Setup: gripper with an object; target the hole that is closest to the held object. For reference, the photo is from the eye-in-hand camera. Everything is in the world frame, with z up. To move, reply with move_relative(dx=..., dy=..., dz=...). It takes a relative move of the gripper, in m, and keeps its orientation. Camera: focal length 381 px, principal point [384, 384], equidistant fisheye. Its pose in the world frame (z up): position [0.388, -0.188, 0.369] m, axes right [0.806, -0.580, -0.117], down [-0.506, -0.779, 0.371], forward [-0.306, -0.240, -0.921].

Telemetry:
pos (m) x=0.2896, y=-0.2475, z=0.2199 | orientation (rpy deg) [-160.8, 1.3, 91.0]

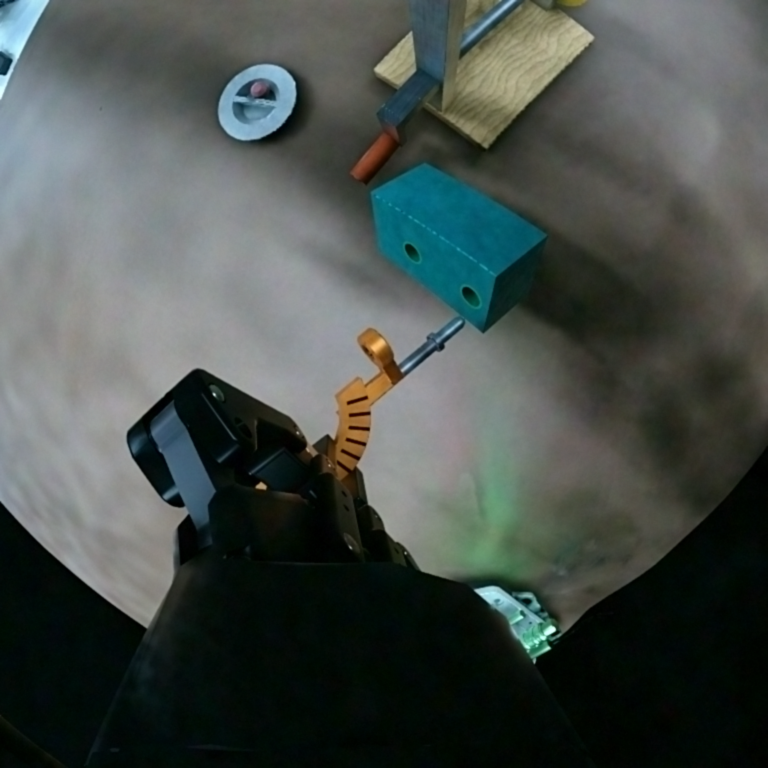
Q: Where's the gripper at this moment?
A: x=0.2896, y=-0.2475, z=0.2199

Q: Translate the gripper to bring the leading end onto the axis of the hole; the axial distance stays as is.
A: move_relative(dx=0.0004, dy=0.0071, dz=0.0006)

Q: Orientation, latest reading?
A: [-160.8, 1.3, 91.0]
